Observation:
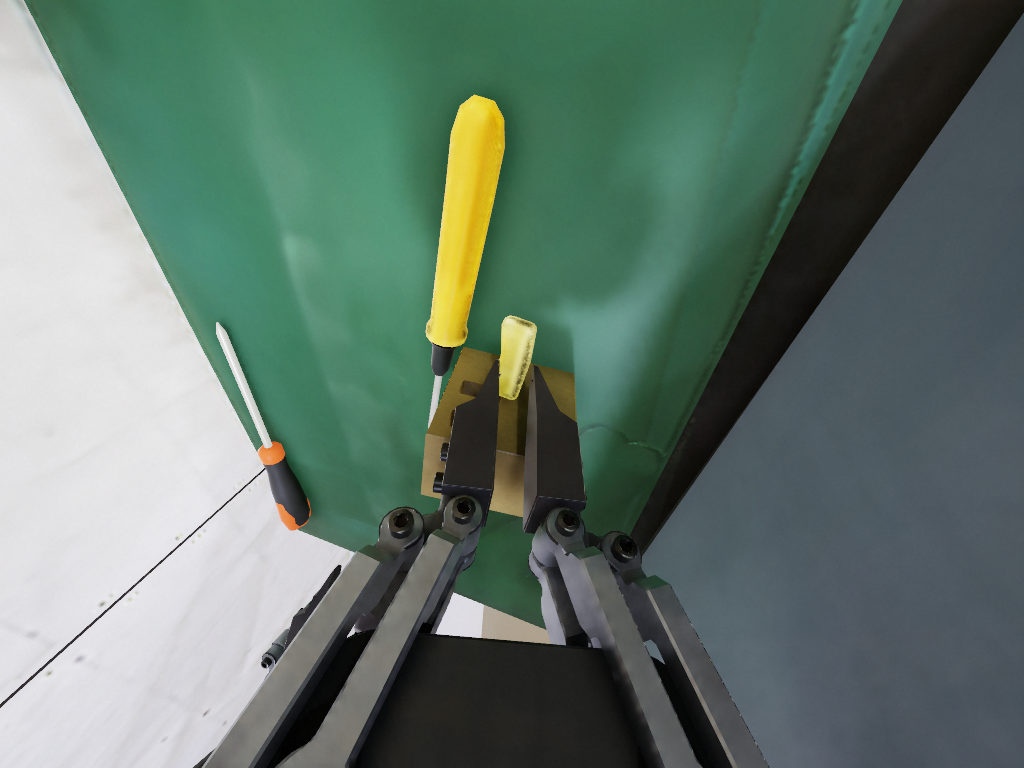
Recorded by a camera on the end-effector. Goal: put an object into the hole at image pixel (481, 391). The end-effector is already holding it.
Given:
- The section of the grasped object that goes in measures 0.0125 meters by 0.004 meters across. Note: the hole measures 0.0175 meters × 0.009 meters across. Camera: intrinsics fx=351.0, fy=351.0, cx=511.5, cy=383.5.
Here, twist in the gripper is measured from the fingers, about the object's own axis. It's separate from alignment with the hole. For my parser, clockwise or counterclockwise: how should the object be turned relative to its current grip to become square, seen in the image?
counterclockwise
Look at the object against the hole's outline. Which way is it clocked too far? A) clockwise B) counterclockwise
A
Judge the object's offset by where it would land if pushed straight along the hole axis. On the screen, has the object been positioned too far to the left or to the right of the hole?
It has been positioned too far to the right.
